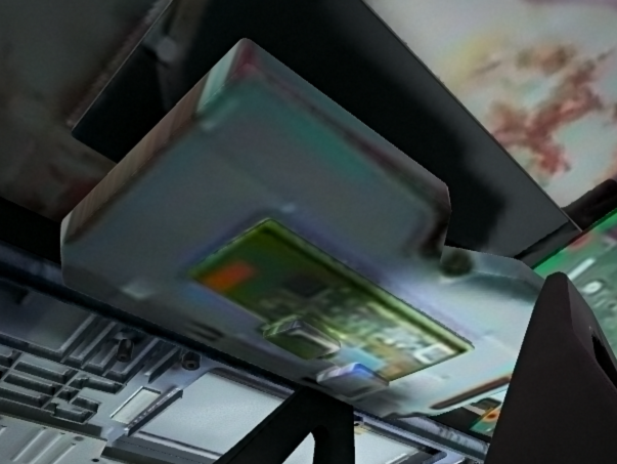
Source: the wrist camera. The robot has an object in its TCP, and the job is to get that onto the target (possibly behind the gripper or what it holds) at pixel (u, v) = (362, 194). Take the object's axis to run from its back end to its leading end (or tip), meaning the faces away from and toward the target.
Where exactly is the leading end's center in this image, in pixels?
(363, 295)

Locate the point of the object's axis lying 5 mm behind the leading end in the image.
(365, 314)

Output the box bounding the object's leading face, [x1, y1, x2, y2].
[34, 15, 611, 412]

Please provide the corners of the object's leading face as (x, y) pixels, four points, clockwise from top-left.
(262, 15), (611, 330), (405, 412), (34, 248)

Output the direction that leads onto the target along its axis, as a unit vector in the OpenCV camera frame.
[-0.09, -0.75, 0.66]

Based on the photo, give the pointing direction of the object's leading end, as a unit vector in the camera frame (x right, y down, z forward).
[-0.05, -0.82, 0.57]

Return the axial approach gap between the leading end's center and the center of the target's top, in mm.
33.6 mm

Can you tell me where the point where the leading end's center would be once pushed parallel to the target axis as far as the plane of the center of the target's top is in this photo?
(352, 199)

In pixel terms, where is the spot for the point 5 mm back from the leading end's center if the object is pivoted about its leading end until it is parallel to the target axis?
(366, 312)

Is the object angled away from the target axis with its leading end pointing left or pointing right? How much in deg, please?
right, 3 degrees

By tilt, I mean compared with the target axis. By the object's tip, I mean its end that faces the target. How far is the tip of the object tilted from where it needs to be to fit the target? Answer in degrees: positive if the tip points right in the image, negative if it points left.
+3°

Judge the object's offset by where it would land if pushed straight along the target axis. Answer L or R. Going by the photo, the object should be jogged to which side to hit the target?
R

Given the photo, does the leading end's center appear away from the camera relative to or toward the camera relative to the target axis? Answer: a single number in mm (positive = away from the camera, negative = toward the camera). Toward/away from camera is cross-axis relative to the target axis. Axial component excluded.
1.4

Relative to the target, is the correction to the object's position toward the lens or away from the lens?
Toward the lens

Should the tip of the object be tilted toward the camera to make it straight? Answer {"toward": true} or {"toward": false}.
{"toward": false}

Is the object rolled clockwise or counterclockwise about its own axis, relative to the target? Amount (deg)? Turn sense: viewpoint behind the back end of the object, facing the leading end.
clockwise, 1 degree
